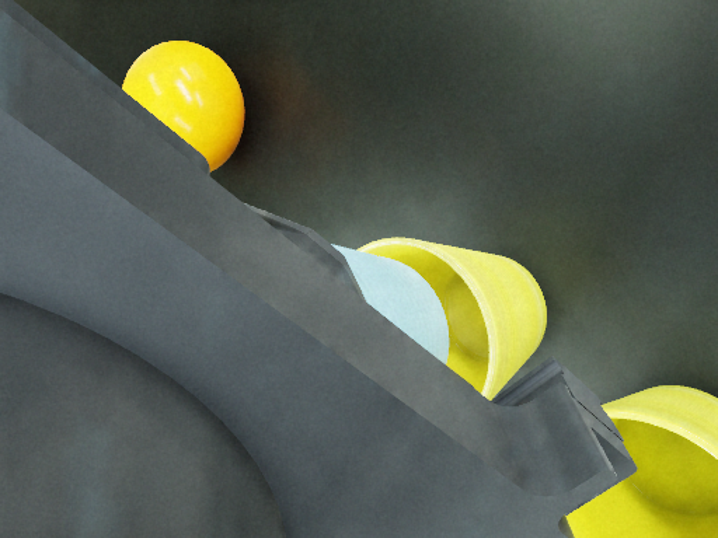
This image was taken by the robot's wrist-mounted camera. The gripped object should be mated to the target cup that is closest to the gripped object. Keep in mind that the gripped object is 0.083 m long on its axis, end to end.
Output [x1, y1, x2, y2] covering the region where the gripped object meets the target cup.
[190, 120, 600, 530]
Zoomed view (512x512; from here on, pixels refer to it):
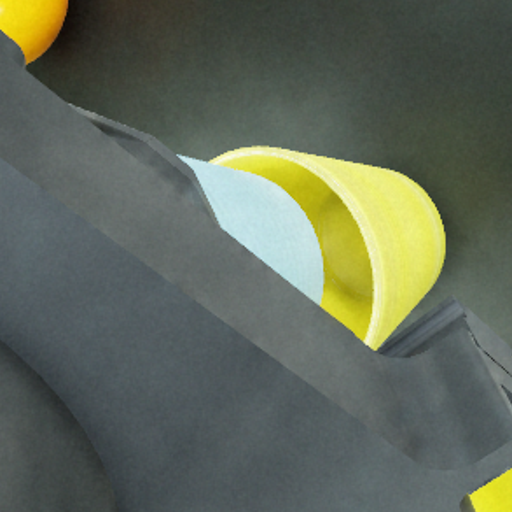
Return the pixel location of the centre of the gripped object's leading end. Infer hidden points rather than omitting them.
(236, 268)
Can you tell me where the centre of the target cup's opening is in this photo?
(260, 277)
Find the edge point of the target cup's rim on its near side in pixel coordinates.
(366, 244)
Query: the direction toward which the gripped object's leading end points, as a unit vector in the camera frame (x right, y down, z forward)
[0.53, -0.05, 0.85]
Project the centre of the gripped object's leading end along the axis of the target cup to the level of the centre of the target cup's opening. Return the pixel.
(265, 259)
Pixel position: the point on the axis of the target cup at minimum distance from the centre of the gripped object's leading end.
(231, 286)
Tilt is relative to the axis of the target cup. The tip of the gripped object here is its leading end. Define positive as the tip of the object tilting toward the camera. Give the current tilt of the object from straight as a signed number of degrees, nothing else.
-5
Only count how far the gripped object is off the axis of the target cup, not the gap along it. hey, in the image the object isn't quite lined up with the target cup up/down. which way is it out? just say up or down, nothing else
up
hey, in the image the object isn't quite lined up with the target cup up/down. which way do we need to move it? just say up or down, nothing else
down
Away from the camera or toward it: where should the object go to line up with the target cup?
Away from it
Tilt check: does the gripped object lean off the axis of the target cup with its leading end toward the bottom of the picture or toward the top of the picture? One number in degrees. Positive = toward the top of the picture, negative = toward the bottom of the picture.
-1
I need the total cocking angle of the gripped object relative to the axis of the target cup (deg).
5 degrees
